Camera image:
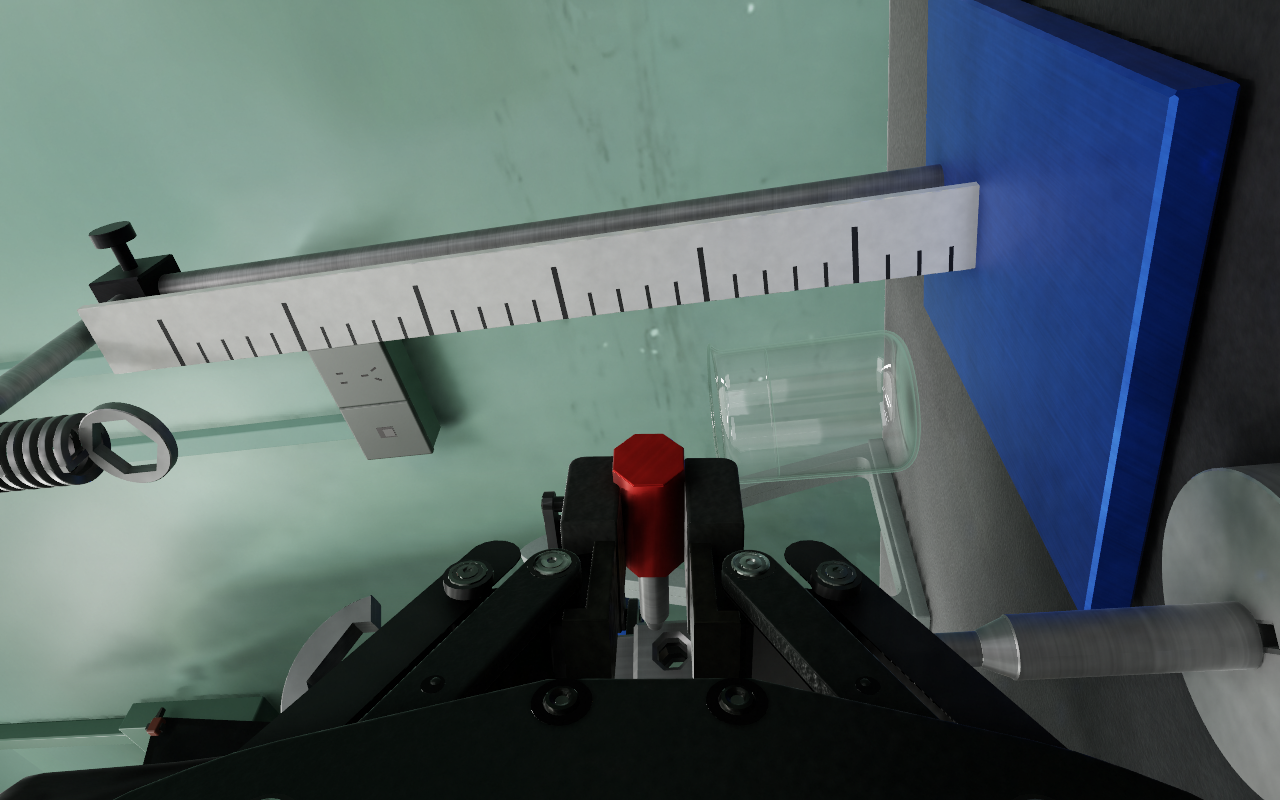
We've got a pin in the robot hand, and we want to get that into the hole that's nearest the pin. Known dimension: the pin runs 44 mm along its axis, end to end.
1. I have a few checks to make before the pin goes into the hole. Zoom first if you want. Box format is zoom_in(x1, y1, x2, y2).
zoom_in(580, 530, 760, 710)
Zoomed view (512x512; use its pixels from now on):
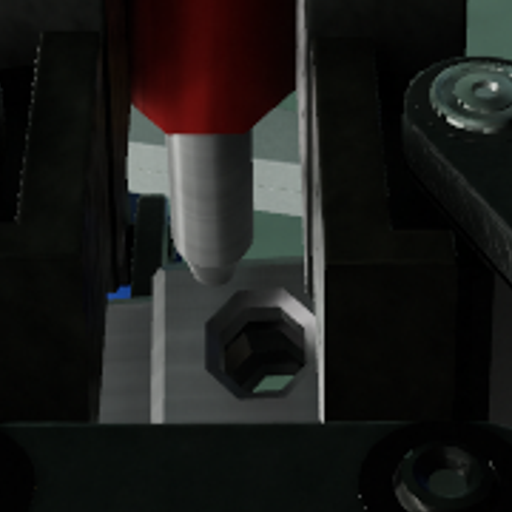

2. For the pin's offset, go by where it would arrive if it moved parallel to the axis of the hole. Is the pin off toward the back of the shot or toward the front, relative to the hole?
Toward the back

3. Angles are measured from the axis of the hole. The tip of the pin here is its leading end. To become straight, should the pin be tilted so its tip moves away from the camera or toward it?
It should be tilted so its tip moves away from the camera.

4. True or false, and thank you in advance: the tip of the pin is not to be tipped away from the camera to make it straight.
False

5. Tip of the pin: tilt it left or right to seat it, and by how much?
Right by 8.6°

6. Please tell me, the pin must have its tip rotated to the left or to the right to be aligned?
To the right.

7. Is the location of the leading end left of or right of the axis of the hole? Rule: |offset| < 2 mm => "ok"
ok

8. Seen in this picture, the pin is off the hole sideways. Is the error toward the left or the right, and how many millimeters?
Toward the left, 1.3 mm

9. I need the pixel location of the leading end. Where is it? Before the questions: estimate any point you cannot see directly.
(214, 269)

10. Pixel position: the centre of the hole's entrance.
(260, 343)

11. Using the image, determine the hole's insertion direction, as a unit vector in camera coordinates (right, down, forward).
[0.15, 0.62, 0.77]

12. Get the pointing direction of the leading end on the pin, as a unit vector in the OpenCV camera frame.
[0.03, 0.72, 0.69]

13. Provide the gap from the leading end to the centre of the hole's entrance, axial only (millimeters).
3.3 mm

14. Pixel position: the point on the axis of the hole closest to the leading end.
(254, 322)

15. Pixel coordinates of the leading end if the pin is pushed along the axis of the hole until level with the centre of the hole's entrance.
(221, 290)

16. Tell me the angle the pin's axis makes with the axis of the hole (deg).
10.0 degrees
